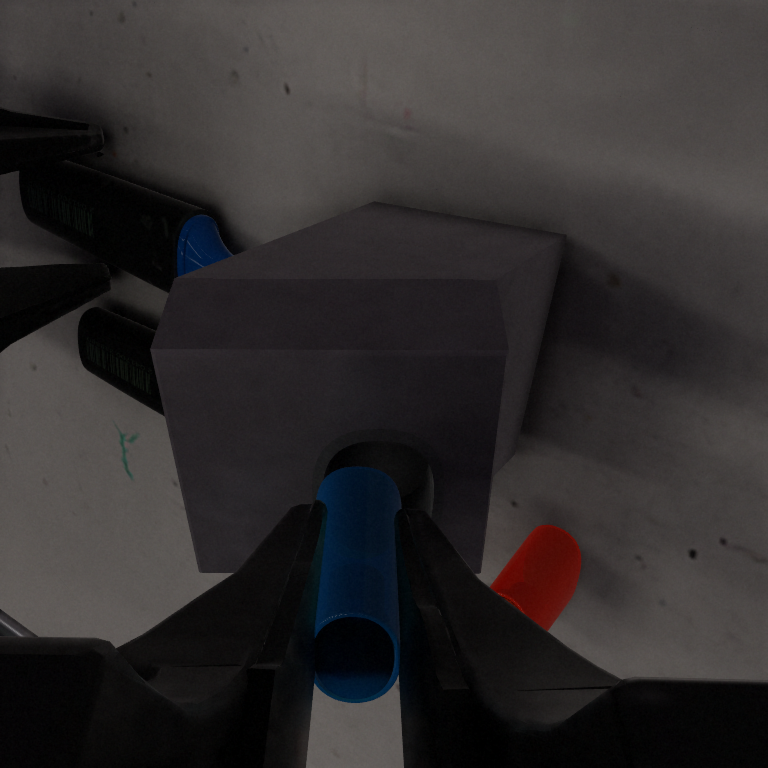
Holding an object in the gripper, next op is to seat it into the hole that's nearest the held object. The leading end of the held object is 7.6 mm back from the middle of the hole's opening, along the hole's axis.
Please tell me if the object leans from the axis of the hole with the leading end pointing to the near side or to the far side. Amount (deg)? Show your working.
If it were straight, the object would be seen about 49° from end-on
It's seen about 49° from end-on
Its back end leans 49 - 49 = 0°
Answer: 0 degrees

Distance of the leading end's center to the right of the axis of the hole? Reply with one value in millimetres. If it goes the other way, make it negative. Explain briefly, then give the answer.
Leading end at [358, 516], hole at [378, 500]
Gap along the axis ≈ 7.6 mm
Pushed straight in, it lands at [359, 486]
Its miss has a component of 18.8 px left
Scale that way ≈ 5.06 px/mm
Offset = 18.8 / 5.06 = 3.7 mm
Answer: -3.7

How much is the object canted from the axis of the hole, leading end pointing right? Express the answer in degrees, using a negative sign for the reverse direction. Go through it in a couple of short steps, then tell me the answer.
Leading end at [358, 516]
30 mm back along its center line: [353, 657]
If it were straight, that would be at [354, 657]
The difference has a component of 0.8 px left
At about 6.17 px/mm, that's 0.8 / 6.17 = 0.1 mm
Its back end leans asin(0.1 / 30) = 0° that way
Answer: 0

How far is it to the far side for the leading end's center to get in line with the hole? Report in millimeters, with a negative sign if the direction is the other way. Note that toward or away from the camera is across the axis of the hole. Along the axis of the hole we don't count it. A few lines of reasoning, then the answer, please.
Leading end at [358, 516], hole at [378, 500]
Gap along the axis ≈ 7.6 mm
Pushed straight in, it lands at [359, 486]
Its miss has a component of 13.8 px to the near side
Scale that way ≈ 3.44 px/mm
Offset = 13.8 / 3.44 = 4.0 mm
Answer: 4.0
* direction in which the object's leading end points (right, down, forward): [0.00, -0.64, 0.77]
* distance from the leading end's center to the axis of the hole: 5.5 mm
